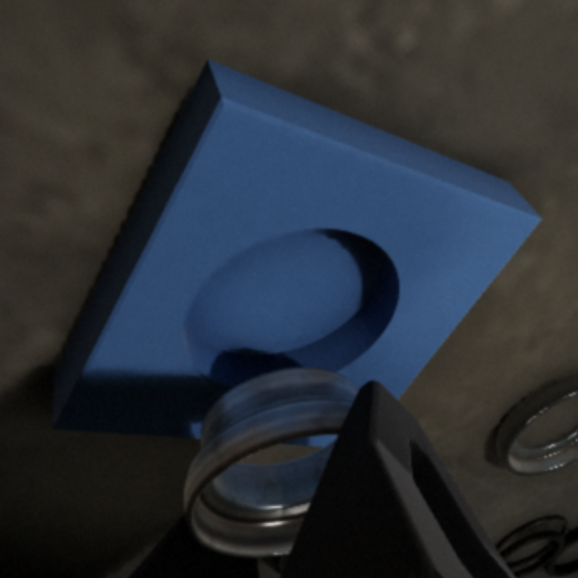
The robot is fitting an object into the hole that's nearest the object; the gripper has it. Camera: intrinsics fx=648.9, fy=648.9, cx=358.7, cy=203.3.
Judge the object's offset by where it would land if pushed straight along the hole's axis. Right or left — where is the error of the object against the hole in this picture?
Left
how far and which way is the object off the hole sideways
8.9 mm left
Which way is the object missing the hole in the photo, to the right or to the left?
It's missing it to the left.
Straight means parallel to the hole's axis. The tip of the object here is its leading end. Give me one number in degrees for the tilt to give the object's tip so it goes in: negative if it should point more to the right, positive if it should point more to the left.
+4°
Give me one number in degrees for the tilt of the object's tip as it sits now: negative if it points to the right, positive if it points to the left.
-4°
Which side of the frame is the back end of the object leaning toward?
Left
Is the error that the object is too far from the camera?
Yes
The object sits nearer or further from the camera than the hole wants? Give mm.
Further, 18.9 mm.
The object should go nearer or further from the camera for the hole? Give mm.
Nearer, 18.9 mm.
